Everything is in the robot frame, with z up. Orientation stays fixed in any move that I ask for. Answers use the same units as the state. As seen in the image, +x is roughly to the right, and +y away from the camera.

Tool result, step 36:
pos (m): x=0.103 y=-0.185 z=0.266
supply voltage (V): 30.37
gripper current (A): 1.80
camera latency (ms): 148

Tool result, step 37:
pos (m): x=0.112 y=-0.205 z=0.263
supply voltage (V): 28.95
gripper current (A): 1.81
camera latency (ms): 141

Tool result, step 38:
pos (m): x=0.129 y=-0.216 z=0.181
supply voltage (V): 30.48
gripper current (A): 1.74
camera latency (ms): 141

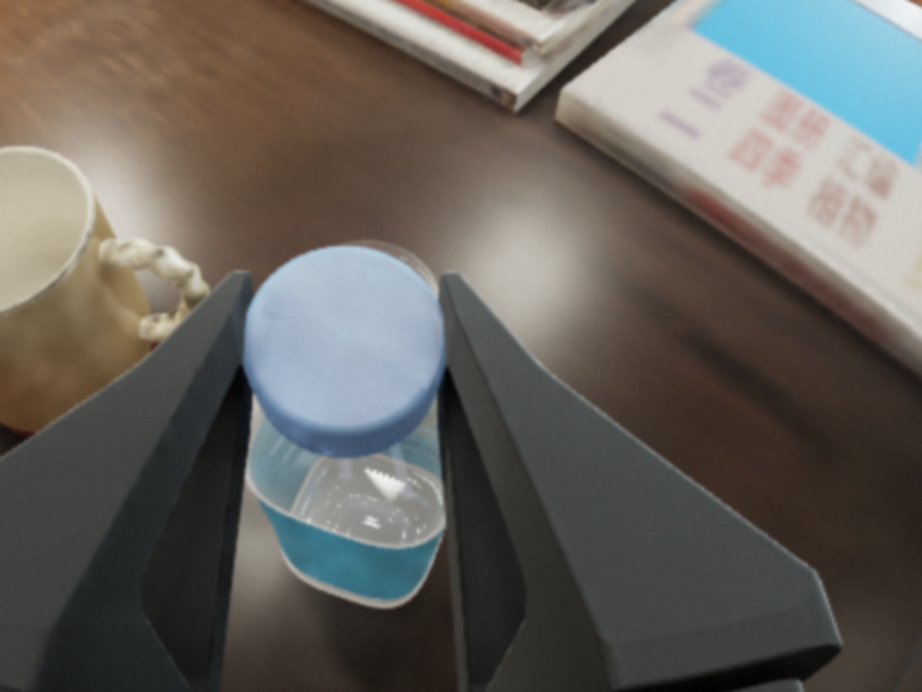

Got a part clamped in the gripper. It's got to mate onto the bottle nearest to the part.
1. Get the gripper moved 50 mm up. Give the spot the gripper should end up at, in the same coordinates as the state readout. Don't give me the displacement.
x=0.129 y=-0.216 z=0.231

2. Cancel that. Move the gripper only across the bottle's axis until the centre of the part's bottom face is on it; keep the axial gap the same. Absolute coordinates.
x=0.131 y=-0.198 z=0.181
